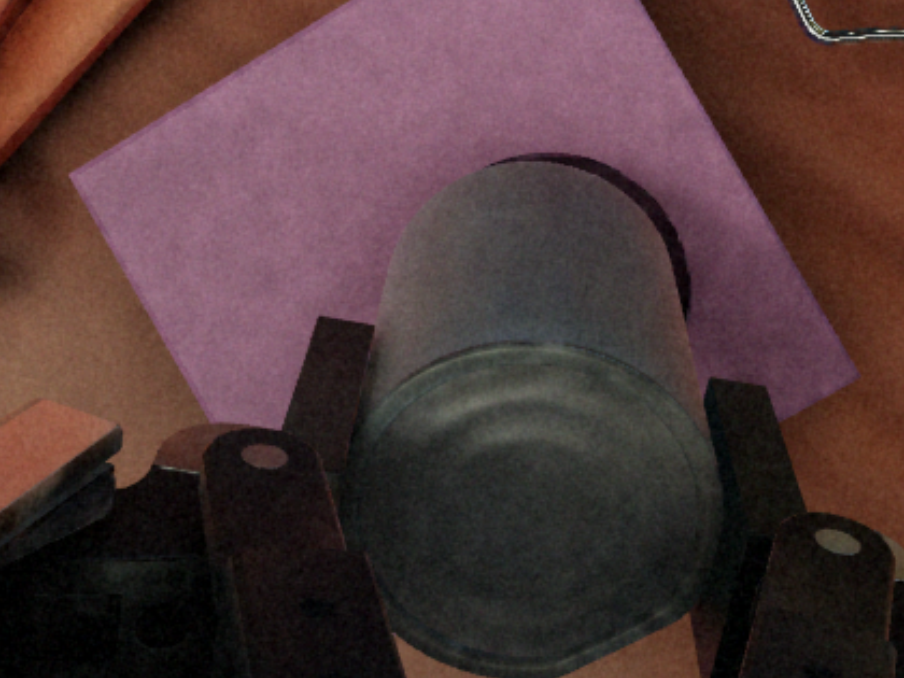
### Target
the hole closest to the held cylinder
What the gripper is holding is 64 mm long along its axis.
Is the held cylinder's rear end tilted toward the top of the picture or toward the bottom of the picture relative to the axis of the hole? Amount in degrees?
Down, 20°
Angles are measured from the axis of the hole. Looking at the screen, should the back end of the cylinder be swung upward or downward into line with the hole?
upward
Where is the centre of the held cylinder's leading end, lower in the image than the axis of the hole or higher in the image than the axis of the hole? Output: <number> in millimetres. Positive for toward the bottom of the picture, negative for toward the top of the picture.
0
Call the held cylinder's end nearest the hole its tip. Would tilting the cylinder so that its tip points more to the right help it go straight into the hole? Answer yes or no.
yes
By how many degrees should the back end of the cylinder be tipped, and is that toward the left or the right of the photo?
4°, toward the left.
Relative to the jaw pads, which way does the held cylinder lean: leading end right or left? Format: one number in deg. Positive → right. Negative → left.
0
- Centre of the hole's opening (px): (547, 295)
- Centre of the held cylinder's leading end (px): (529, 297)
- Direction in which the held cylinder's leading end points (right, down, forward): [0.05, -0.38, 0.92]
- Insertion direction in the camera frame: [0.12, -0.04, 0.99]
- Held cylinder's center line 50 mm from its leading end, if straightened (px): (497, 318)
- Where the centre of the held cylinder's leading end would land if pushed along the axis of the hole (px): (533, 294)
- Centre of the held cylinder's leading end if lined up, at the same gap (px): (543, 298)
